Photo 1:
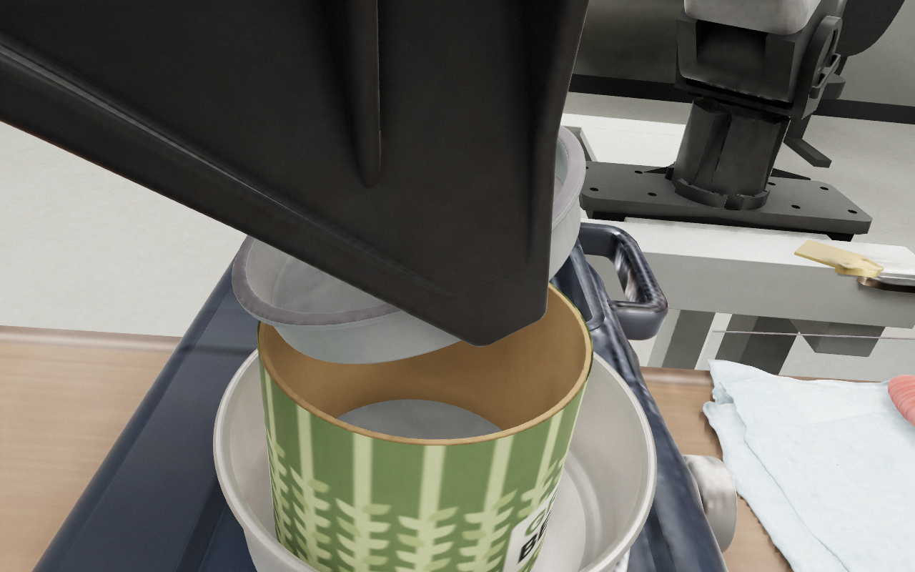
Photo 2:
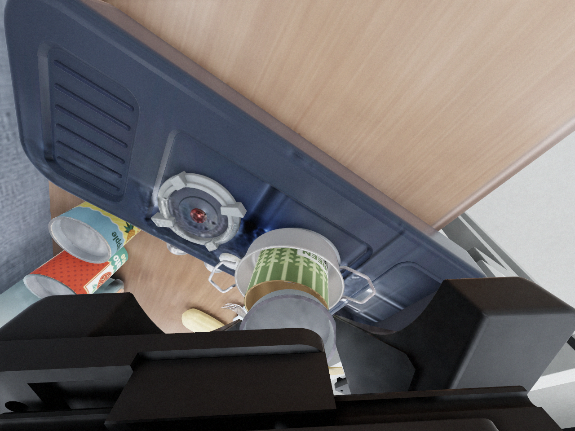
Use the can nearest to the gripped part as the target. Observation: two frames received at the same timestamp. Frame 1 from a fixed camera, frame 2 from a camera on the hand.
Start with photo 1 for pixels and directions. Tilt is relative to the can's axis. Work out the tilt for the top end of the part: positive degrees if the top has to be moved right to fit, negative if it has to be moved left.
+23°
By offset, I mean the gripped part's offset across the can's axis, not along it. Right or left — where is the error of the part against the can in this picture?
Left
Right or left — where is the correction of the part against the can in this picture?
Right
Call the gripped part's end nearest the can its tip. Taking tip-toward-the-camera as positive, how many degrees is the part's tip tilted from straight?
-4 degrees
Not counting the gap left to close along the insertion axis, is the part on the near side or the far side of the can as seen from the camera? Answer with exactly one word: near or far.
far
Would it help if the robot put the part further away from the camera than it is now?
No
